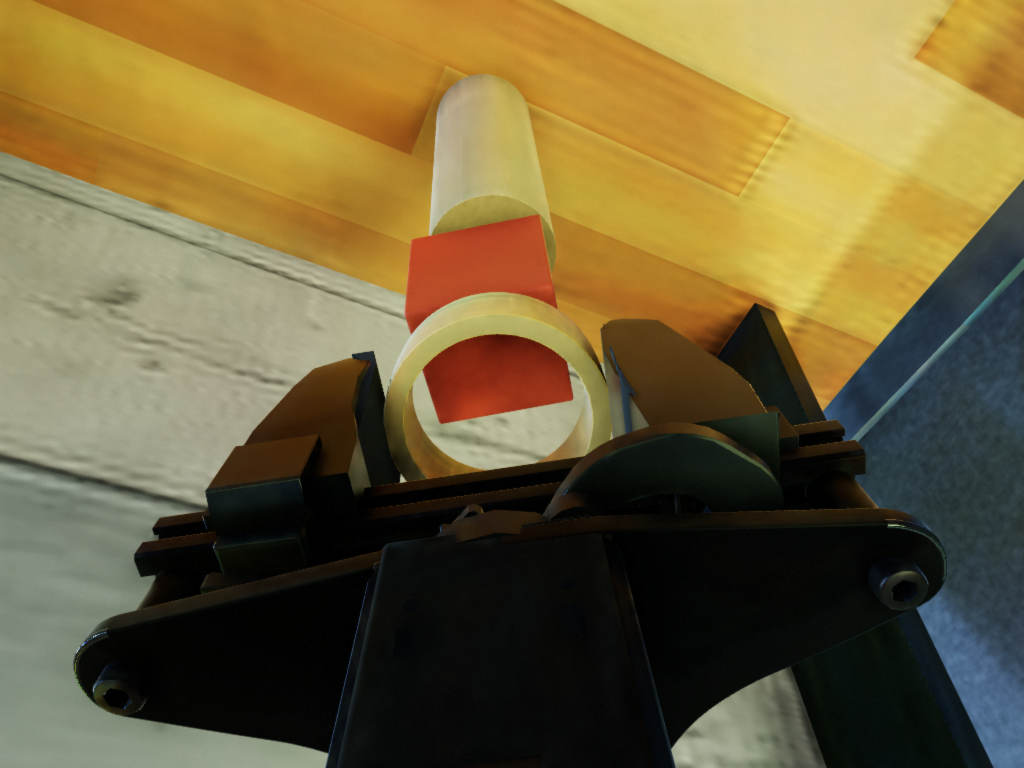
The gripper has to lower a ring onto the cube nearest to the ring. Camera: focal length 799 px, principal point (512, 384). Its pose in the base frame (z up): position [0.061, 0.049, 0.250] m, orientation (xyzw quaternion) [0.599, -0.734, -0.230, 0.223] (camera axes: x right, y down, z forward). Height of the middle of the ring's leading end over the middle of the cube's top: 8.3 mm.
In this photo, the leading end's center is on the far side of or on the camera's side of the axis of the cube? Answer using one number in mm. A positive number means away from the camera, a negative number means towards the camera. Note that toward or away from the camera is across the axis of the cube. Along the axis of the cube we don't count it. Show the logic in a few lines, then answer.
Leading end at (498, 393), cube at (492, 359)
Gap along the axis ≈ 8.3 mm
Pushed straight on, it lands at (496, 368)
Its miss has a component of 9.0 px away from the camera
Scale that way ≈ 4.01 px/mm
Offset = 9.0 / 4.01 = 2.2 mm
=> 2.2

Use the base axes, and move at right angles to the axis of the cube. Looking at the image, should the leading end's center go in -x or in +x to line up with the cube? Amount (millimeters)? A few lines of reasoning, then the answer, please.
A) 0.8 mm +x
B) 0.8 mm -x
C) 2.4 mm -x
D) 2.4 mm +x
Move right ≈ -0.7 mm, along [-0.15, -0.99, 0.00]
Move away from the camera ≈ -2.3 mm, along [-0.99, 0.15, 0.00]
x: -0.7 × -0.15 + -2.3 × -0.99 = 2.4 mm
=> D

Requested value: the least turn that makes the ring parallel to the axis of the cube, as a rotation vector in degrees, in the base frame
[-1, -16, 0]

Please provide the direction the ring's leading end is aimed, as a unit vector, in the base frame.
[-0.28, 0.02, -0.96]

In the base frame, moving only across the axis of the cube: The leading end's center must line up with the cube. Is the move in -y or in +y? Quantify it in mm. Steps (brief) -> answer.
Move right ≈ -0.7 mm, along [-0.15, -0.99, 0.00]
Move away from the camera ≈ -2.3 mm, along [-0.99, 0.15, 0.00]
y: -0.7 × -0.99 + -2.3 × 0.15 = 0.3 mm
=> +y, 0.3 mm

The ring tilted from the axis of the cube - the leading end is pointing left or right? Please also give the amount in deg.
Right, 1 degree

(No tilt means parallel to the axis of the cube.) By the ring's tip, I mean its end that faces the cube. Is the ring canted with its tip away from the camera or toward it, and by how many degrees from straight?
Tip away from the camera, 16°
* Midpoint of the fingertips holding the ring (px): (497, 395)
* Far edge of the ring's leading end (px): (503, 486)
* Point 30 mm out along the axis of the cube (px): (498, 461)
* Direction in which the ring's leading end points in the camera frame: [-0.02, -0.36, 0.93]
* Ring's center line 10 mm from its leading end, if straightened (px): (500, 426)
